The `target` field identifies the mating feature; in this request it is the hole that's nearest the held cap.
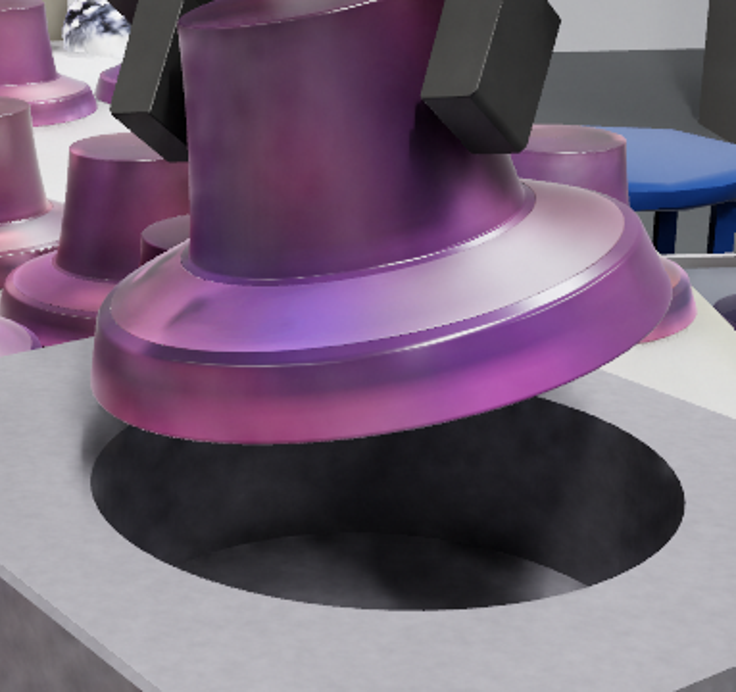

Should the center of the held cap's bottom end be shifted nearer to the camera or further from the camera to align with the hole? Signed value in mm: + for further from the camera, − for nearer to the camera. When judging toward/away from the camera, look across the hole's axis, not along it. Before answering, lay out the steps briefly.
Lower end at (372, 325), hole at (380, 474)
Gap along the axis ≈ 19.8 mm
Pushed straight in, it lands at (368, 458)
Its miss has a component of 14.9 px further from the camera
Scale that way ≈ 2.79 px/mm
Offset = 14.9 / 2.79 = 5.3 mm
So: -5.3

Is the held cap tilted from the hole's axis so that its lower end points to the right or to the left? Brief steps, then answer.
Lower end at (372, 325)
30 mm back along its center line: (335, 114)
If it were straight, that would be at (377, 109)
The difference has a component of 42.6 px to the left
At about 7.63 px/mm, that's 42.6 / 7.63 = 5.6 mm
Its rear end leans asin(5.6 / 30) = 11° that way, so its lower end points to the right
So: right

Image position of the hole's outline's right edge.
(681, 485)

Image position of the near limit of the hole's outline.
(378, 610)

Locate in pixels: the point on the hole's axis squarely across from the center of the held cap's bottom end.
(384, 338)

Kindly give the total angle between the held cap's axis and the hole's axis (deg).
11
